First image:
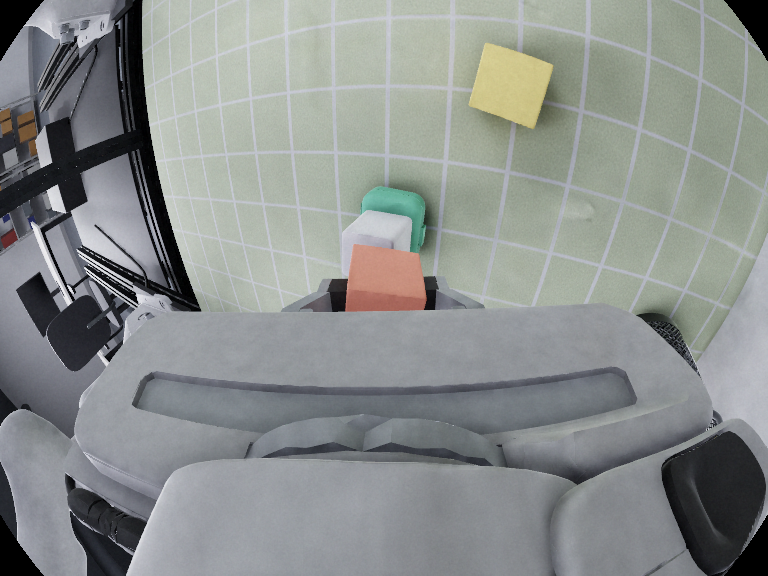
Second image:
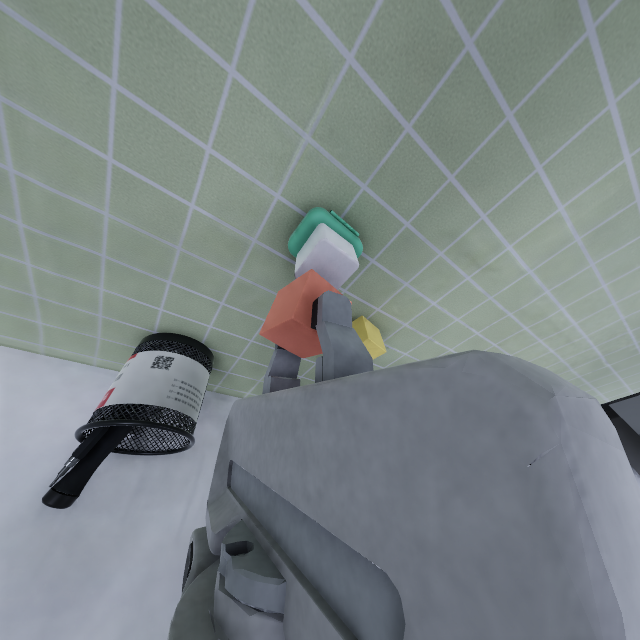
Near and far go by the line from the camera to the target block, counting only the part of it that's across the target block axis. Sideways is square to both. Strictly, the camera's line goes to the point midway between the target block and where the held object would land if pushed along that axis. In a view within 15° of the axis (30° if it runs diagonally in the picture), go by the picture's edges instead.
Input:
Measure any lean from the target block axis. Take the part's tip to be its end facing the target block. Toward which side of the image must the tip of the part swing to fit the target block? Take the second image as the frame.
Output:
Left
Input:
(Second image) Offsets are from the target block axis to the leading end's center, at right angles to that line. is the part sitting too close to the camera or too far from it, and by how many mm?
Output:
too far from the camera, 11 mm
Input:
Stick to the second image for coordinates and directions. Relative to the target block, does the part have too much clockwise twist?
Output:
Yes.
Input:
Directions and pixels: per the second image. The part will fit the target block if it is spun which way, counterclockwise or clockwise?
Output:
counterclockwise
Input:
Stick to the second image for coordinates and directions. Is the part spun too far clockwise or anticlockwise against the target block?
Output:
clockwise
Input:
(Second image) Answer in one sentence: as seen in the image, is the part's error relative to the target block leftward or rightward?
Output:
Its error is leftward.
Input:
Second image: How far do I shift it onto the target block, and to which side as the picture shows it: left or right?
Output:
10 mm to the right
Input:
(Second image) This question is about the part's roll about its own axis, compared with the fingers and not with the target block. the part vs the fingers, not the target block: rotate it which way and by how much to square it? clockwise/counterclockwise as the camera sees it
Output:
counterclockwise, 10°
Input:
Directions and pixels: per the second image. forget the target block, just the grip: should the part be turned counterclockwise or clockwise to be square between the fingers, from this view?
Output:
counterclockwise
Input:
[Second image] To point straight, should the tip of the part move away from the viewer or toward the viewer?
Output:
away
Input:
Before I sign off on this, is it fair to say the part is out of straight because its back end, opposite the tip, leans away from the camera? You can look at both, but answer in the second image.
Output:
Yes
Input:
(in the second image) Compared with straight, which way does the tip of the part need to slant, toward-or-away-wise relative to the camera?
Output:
Away from the camera
